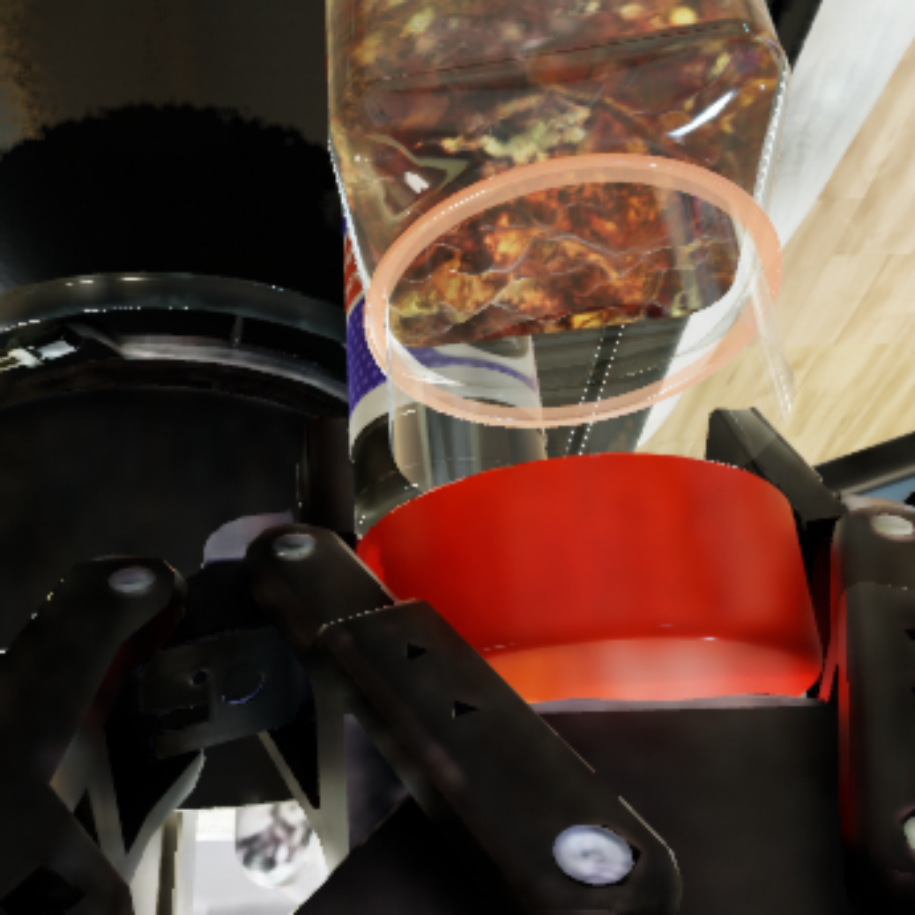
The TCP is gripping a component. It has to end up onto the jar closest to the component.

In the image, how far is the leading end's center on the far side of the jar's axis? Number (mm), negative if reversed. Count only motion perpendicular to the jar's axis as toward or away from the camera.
10
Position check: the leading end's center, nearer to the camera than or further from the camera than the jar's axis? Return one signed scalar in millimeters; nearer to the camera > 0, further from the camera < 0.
-10
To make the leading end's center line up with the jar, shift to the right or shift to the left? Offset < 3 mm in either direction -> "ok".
Right
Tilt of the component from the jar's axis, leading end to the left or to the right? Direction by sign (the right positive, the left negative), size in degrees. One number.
0
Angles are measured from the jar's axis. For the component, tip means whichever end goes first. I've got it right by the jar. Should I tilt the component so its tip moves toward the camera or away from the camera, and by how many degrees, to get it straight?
Tip away from the camera, 3°
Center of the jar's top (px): (569, 319)
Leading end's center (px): (566, 552)
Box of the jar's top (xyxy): [364, 165, 782, 430]
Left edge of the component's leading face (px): (358, 578)
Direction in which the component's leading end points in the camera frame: [-0.04, -0.89, 0.44]
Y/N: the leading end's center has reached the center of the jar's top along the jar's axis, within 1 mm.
No
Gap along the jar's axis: 30 mm
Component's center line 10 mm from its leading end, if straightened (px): (576, 624)
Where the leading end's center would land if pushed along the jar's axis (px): (541, 367)
